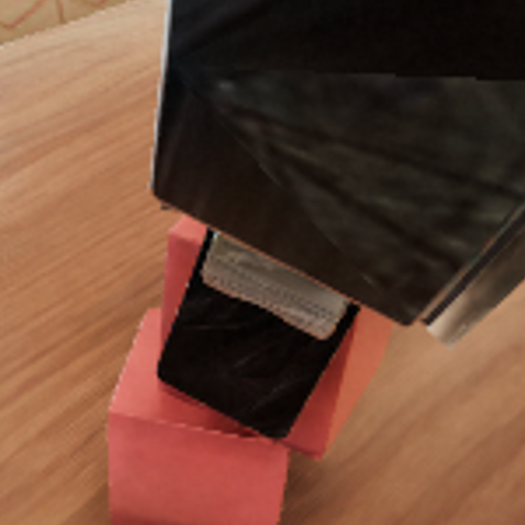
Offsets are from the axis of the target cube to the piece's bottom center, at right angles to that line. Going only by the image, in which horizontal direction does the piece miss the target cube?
Rightward

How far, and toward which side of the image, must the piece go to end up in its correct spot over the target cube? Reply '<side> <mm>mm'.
left 9.8mm

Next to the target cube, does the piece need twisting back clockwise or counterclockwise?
counterclockwise

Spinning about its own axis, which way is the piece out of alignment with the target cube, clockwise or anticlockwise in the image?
It's out clockwise.

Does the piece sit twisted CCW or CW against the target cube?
It sits twisted 18° CW.
